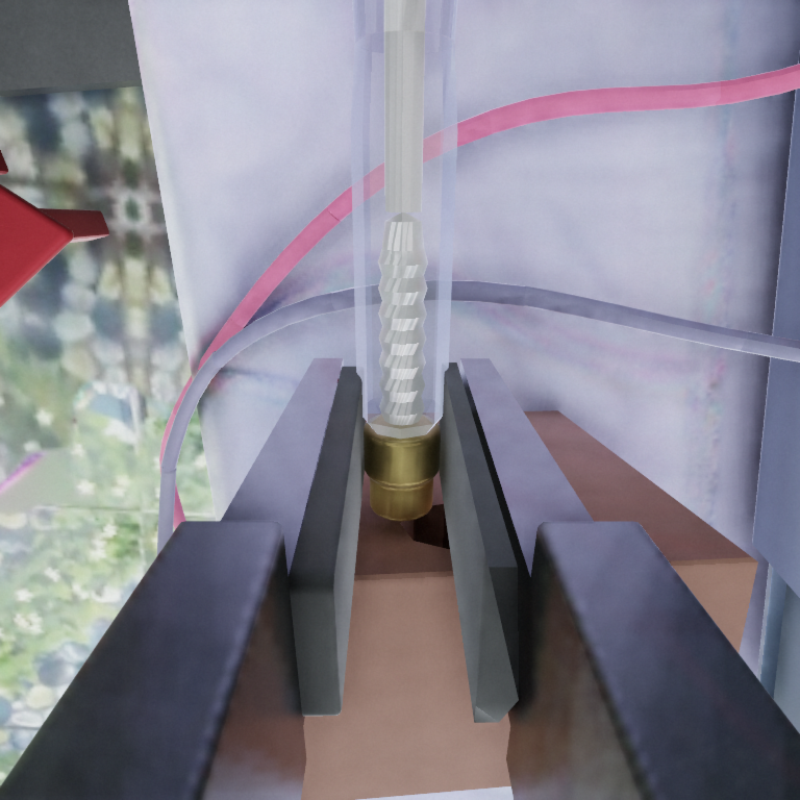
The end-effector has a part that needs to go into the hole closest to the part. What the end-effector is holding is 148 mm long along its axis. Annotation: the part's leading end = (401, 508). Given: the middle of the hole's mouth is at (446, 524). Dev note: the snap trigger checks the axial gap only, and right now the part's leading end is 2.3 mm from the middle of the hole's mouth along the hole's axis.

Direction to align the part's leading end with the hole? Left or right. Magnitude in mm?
7 mm right
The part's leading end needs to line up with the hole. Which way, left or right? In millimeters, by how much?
7 mm right
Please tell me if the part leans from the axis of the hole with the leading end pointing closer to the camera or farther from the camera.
Farther
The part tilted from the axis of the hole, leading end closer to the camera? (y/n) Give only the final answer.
No
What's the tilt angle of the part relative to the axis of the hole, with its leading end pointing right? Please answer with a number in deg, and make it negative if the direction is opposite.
0
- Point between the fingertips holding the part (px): (401, 410)
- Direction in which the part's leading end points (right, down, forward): [0.00, 0.93, 0.36]
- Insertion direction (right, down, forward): [-0.01, 0.96, 0.27]
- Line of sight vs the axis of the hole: 62 deg
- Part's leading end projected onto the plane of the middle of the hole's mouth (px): (401, 522)
